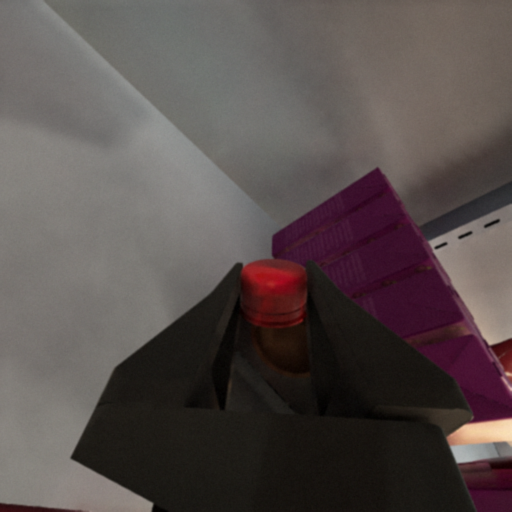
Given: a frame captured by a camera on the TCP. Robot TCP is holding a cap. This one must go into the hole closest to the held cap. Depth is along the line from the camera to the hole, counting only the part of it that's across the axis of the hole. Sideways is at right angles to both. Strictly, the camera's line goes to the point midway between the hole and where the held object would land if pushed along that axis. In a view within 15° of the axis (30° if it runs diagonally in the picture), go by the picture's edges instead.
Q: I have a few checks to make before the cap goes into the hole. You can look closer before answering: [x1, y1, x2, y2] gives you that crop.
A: [180, 170, 410, 400]
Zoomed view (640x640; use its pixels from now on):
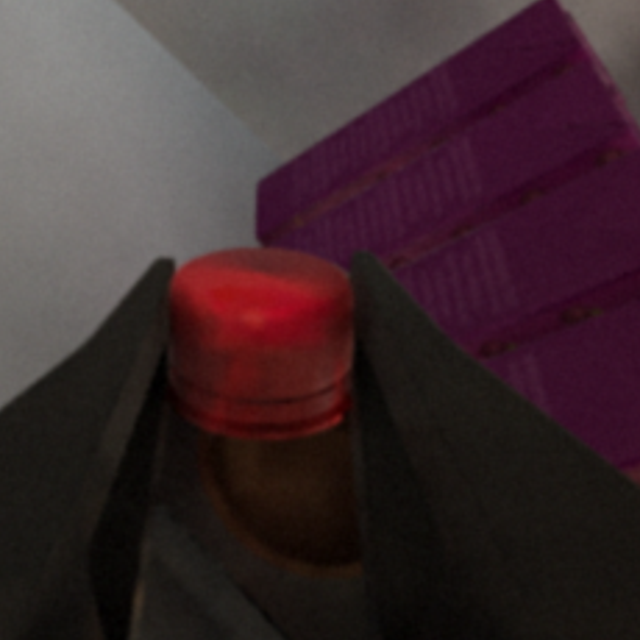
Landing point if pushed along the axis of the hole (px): (238, 439)
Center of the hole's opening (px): (311, 460)
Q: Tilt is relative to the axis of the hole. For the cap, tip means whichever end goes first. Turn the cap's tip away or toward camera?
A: away
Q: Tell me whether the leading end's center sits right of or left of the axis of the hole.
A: Left
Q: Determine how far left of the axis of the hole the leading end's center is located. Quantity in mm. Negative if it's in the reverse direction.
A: 13.7
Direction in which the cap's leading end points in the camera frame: [0.00, 0.95, 0.32]
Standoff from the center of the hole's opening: 17.2 mm
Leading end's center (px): (259, 387)
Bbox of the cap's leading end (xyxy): [163, 344, 357, 442]
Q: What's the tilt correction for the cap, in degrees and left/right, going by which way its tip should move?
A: 20° left
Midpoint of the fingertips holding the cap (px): (260, 280)
